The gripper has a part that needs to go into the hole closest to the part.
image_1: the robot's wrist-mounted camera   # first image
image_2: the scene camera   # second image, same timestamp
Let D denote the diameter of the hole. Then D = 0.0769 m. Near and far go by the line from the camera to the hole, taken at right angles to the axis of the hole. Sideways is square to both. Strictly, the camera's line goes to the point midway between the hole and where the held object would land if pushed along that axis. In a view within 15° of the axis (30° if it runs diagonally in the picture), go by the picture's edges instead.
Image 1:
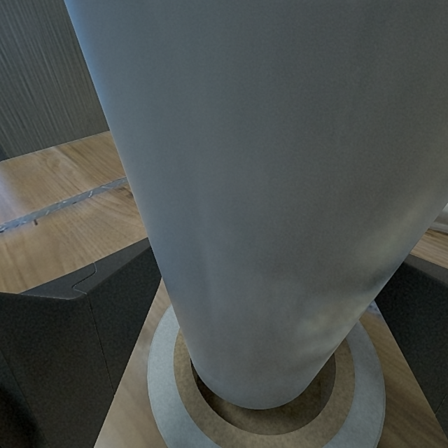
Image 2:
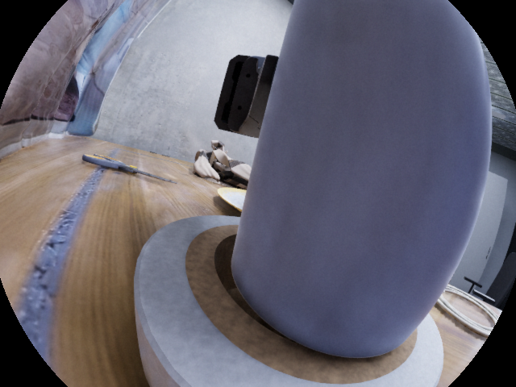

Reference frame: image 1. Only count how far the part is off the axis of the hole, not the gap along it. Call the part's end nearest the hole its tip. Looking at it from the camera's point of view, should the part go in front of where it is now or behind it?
front
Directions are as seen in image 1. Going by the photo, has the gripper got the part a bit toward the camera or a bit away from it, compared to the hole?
A bit away from the camera, 5 mm.
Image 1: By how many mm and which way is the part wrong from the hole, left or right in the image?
5 mm left
